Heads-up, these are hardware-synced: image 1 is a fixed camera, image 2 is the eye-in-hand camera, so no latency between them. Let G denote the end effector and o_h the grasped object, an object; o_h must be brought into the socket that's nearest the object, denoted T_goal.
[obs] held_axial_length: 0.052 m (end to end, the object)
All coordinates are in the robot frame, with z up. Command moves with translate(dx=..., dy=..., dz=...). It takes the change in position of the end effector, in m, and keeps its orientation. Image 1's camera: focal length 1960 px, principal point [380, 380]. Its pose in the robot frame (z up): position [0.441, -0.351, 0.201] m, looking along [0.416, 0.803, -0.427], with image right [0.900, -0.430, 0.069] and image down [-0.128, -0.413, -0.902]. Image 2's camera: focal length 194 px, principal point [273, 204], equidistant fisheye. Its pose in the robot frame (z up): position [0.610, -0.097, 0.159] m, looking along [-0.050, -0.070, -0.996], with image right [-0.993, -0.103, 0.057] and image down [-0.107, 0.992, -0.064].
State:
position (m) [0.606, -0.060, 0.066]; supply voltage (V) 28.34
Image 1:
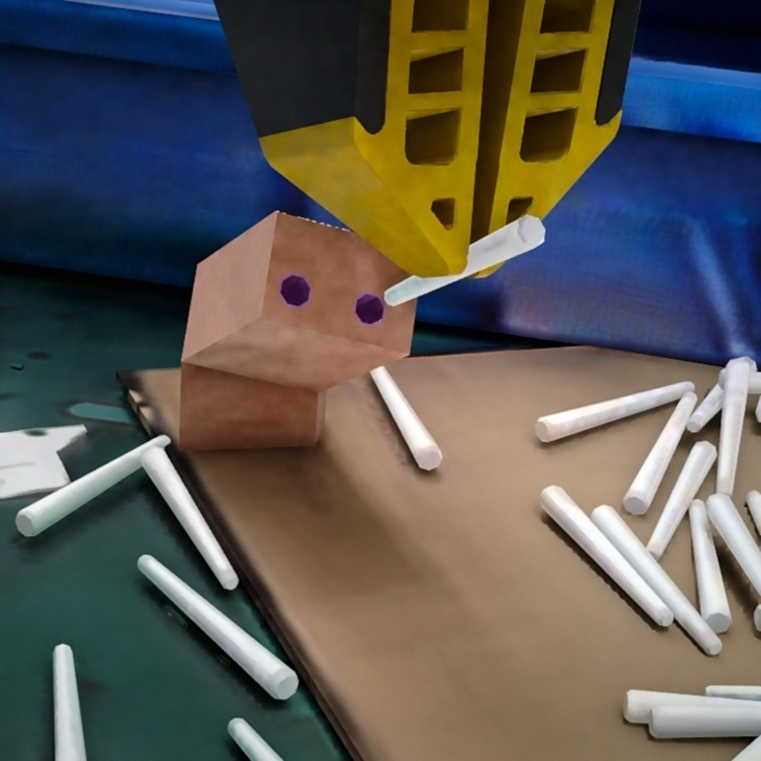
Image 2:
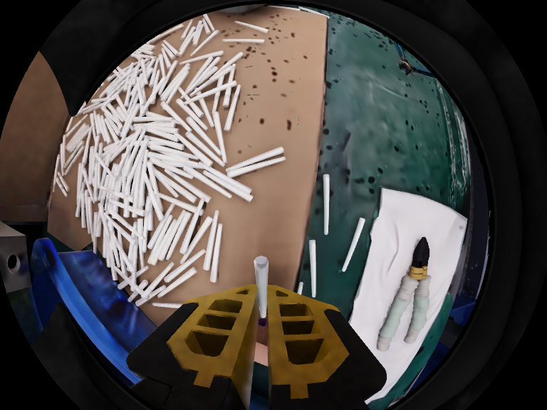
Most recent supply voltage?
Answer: 28.34 V
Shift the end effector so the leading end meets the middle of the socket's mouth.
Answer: translate(dx=0.000, dy=0.008, dz=-0.005)
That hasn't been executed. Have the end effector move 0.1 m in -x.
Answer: translate(dx=-0.100, dy=0.000, dz=0.000)
